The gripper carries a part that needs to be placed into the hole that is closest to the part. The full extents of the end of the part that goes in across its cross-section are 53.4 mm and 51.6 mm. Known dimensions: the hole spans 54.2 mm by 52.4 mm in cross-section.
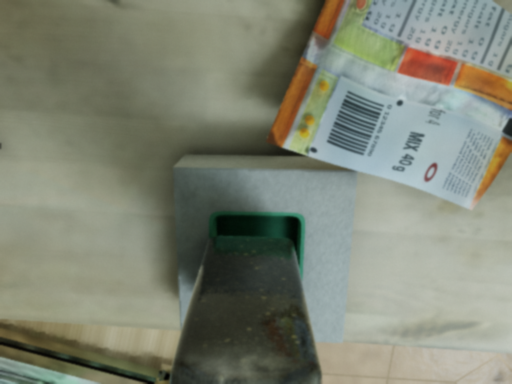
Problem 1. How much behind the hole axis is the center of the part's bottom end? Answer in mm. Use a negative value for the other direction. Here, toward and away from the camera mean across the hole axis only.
12.2
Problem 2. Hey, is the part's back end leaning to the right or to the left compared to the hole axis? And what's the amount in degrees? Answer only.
right, 1°
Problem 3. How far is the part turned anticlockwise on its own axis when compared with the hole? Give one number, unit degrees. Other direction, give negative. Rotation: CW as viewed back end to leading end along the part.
-1
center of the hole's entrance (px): [256, 255]
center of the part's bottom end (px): [250, 272]
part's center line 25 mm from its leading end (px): [249, 293]
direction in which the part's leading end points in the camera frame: [0.00, -0.28, 0.96]
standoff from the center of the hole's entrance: 0.8 mm
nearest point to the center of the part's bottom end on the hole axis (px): [256, 255]
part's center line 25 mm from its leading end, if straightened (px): [248, 293]
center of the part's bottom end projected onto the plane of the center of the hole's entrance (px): [250, 272]
